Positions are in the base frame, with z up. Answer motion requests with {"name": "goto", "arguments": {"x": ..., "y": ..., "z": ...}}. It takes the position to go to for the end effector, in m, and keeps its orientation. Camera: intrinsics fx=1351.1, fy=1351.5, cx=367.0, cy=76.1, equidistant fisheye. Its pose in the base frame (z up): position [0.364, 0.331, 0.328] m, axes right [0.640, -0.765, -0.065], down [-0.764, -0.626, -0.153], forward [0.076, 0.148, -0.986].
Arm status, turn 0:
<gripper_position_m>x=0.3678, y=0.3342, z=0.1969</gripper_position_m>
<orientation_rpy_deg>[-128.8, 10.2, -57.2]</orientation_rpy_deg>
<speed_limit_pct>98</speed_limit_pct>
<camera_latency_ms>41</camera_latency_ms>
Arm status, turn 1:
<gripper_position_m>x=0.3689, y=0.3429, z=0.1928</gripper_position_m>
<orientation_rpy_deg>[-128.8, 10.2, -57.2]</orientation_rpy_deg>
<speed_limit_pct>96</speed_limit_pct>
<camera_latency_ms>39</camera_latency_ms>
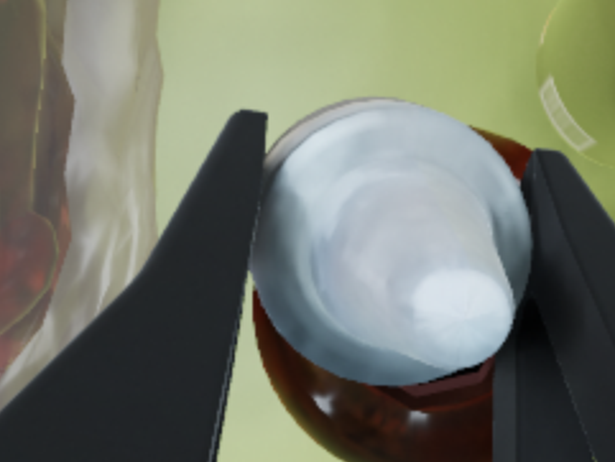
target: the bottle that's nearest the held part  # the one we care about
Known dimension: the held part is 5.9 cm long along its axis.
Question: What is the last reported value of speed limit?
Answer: 96%
